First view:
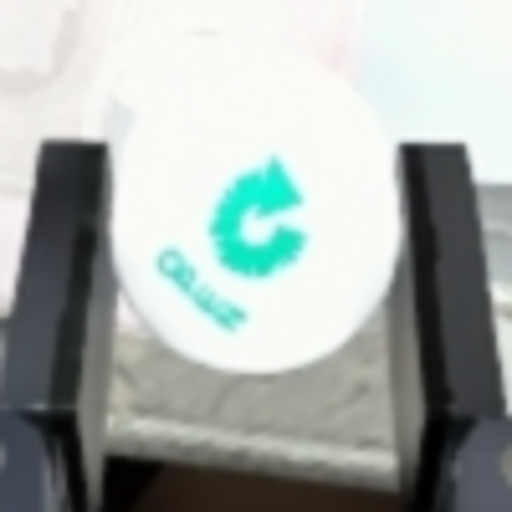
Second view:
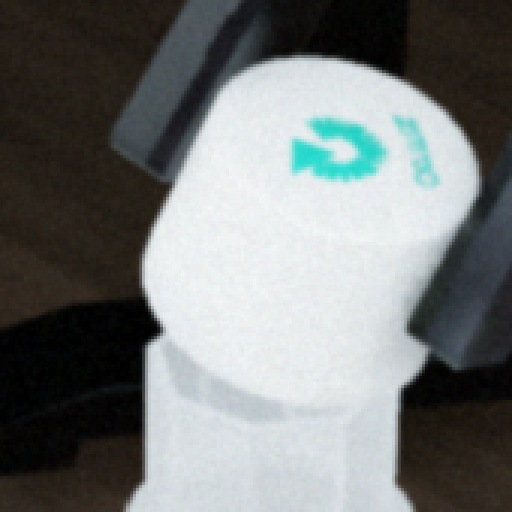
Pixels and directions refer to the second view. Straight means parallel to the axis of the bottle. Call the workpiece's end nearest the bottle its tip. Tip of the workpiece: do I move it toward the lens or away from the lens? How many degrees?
Toward the lens, 9°
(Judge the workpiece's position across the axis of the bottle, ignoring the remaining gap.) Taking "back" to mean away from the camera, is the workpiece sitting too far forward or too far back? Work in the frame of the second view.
too far back
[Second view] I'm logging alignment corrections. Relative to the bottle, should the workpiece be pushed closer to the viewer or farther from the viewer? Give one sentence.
It should be pushed closer to the viewer.
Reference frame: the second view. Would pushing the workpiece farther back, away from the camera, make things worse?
Yes
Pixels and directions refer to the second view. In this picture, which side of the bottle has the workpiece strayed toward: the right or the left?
It has strayed toward the right.
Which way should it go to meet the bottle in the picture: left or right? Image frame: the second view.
Left
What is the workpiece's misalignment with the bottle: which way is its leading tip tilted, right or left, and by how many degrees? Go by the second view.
Left, 14 degrees
